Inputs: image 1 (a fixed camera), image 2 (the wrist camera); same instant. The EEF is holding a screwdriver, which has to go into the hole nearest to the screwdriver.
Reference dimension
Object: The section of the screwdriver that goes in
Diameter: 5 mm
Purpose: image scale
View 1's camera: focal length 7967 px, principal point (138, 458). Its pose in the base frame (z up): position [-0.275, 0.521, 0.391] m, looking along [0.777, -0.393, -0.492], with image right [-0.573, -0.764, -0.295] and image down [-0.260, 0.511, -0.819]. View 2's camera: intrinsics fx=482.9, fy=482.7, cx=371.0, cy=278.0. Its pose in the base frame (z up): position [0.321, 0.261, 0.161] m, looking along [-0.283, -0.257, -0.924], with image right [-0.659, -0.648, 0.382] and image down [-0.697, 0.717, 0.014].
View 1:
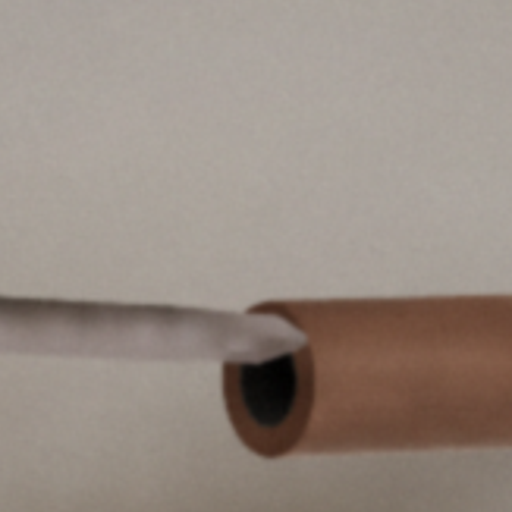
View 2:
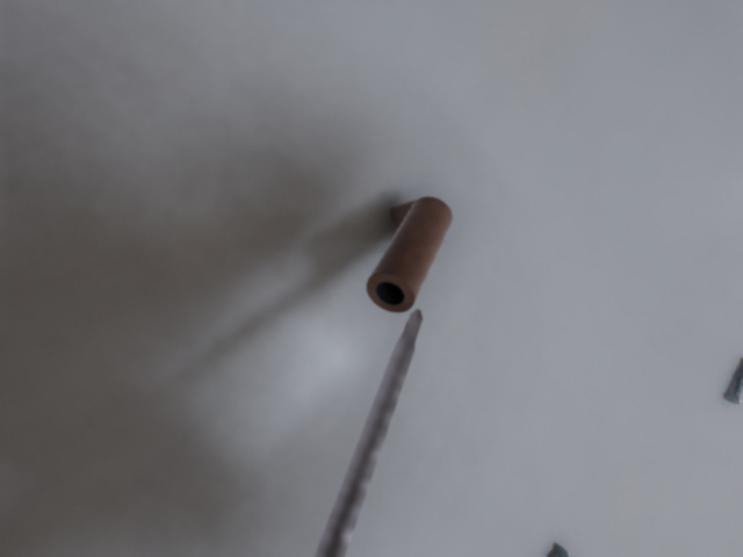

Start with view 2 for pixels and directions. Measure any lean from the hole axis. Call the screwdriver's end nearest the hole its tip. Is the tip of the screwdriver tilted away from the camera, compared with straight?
Yes
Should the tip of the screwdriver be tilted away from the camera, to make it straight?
No
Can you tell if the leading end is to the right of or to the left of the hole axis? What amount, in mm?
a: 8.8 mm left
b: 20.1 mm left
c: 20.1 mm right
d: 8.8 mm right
d
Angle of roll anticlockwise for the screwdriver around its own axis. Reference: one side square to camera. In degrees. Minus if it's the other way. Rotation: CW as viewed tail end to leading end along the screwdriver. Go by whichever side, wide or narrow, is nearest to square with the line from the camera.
-4
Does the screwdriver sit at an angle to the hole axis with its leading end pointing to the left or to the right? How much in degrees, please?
Left, 3°
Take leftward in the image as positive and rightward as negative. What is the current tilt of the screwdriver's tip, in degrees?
3°
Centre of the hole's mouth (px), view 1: (268, 379)
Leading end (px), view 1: (304, 341)
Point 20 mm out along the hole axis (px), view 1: (87, 385)
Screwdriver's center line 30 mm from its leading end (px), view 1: (36, 328)
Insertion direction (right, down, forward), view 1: [0.81, -0.03, 0.59]
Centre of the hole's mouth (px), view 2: (390, 293)
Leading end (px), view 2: (418, 310)
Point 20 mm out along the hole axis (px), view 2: (362, 346)
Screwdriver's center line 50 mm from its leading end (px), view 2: (356, 482)
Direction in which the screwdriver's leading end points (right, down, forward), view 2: [0.31, -0.62, 0.72]
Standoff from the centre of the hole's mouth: 2.0 mm
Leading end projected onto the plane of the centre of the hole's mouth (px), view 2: (420, 305)
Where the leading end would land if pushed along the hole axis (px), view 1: (322, 340)
